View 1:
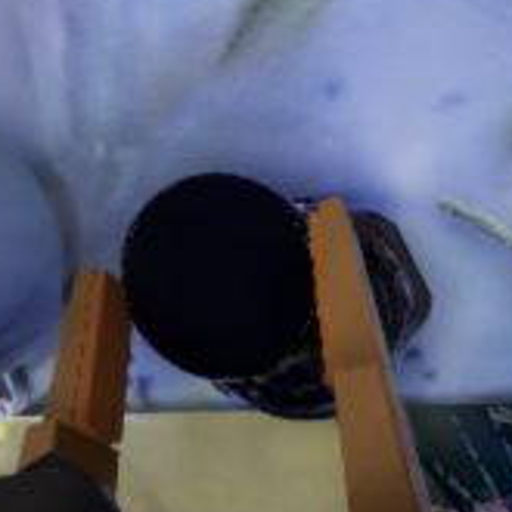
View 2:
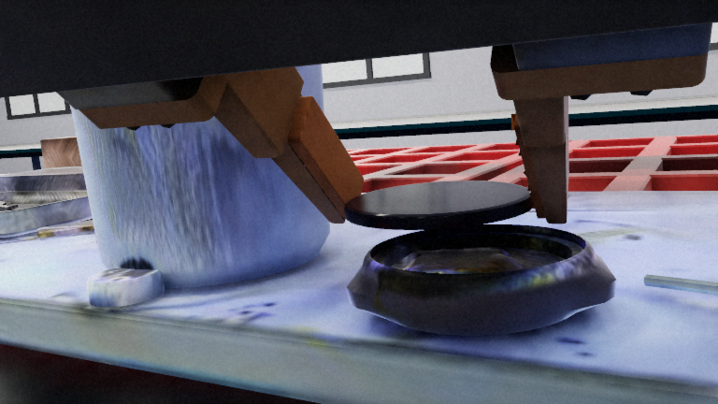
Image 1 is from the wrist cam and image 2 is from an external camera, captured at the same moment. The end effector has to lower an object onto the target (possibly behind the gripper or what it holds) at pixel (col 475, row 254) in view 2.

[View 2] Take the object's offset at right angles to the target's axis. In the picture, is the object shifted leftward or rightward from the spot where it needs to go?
It's shifted leftward.

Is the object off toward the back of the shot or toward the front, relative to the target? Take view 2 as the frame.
Toward the back

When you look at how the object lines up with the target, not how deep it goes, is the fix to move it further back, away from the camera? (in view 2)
No

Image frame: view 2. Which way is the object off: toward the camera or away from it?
Away from the camera, 15 mm.

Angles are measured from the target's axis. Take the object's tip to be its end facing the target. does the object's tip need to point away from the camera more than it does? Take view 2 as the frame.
no

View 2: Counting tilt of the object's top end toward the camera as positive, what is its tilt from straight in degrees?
2°

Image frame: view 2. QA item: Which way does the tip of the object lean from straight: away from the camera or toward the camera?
The tip leans 2° away from the camera.
